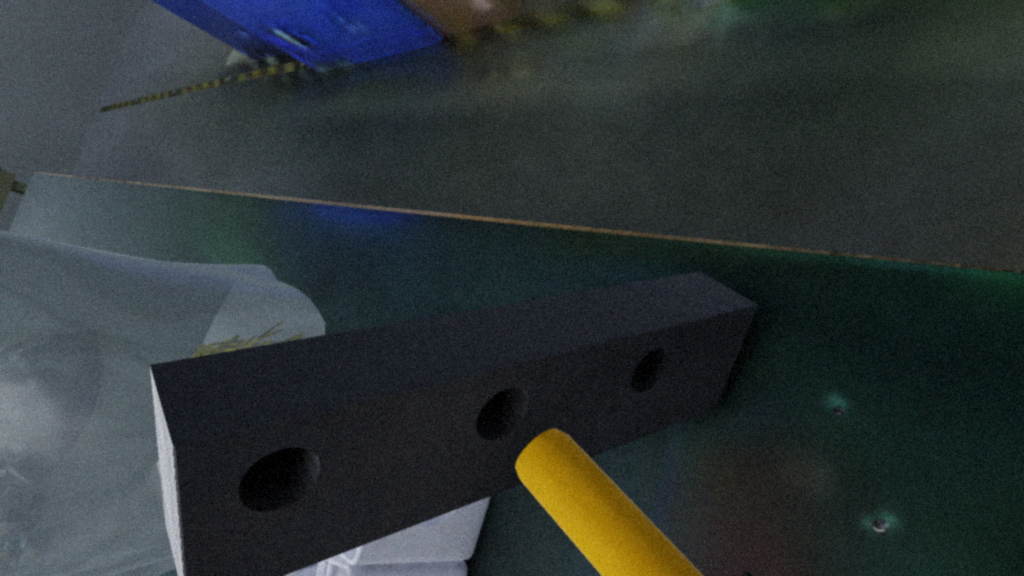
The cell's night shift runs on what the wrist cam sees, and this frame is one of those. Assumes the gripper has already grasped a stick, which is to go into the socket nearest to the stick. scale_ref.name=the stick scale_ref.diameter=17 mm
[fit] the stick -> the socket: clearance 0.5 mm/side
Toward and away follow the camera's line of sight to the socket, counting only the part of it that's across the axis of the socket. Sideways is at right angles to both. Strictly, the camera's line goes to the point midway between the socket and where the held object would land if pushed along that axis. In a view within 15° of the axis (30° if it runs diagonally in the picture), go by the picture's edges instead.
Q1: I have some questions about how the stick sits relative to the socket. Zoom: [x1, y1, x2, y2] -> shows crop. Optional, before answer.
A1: [370, 266, 680, 576]
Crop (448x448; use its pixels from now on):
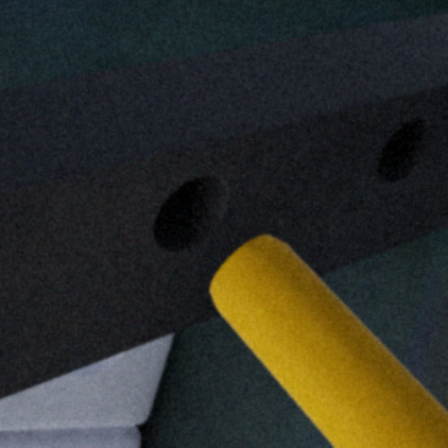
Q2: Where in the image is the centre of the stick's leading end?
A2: (242, 265)
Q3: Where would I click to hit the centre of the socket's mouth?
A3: (192, 214)
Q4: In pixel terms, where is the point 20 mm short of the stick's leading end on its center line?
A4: (317, 349)
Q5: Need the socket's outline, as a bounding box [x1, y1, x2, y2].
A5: [153, 176, 229, 251]
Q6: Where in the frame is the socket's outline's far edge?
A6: (210, 233)
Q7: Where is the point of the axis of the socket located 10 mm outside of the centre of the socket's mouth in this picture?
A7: (221, 245)
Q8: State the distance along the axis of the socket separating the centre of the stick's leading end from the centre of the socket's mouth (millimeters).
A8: 18
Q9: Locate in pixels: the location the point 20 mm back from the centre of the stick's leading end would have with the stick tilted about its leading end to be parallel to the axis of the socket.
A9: (313, 341)
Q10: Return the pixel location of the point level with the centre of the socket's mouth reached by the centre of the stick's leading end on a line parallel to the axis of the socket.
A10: (188, 208)
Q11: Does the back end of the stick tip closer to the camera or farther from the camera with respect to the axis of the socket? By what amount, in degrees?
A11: 12° farther
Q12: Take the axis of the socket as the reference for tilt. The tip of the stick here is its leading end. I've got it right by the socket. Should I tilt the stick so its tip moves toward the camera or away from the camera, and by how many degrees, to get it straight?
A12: Tip away from the camera, 12°
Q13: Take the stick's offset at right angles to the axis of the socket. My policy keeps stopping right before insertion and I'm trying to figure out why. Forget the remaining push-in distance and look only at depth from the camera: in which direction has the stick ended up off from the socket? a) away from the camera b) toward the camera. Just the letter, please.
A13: b
